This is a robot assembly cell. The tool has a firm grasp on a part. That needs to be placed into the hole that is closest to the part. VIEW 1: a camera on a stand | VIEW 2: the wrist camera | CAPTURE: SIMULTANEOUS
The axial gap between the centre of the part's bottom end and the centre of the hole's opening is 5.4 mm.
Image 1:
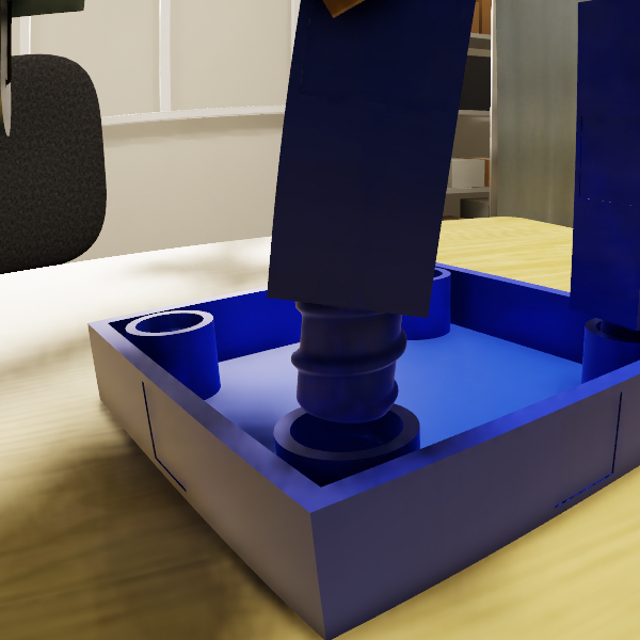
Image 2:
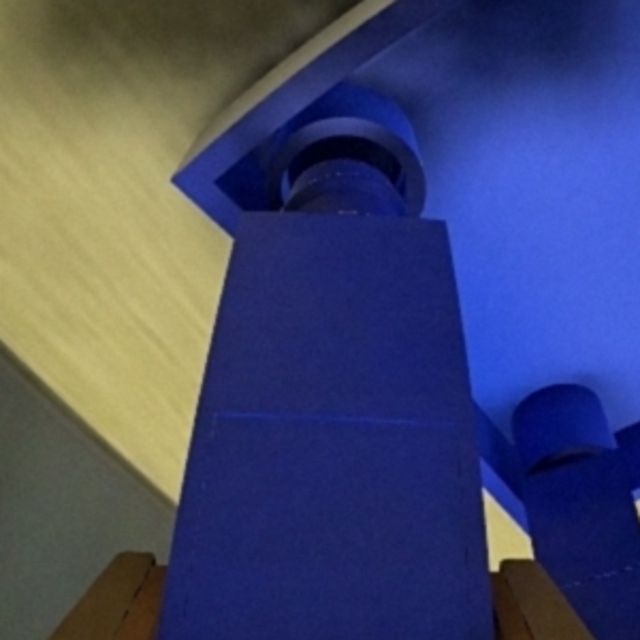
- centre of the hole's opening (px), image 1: (346, 426)
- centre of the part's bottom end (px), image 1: (343, 403)
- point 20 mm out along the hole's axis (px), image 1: (341, 337)
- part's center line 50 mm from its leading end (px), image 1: (370, 163)
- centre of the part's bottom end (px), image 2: (342, 203)
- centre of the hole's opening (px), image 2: (345, 192)
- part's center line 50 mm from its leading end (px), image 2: (334, 415)
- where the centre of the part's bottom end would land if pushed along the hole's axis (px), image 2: (342, 191)
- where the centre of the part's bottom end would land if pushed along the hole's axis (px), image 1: (345, 427)
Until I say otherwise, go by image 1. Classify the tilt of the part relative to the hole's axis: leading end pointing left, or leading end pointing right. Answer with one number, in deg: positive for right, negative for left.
-8
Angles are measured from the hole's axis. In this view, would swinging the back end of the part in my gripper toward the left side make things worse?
No
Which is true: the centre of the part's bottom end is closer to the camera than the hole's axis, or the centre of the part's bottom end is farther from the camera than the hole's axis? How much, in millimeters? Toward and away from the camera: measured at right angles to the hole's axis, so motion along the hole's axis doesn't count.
closer, 0.4 mm
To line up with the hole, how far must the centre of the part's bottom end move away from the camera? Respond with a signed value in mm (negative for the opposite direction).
0.4
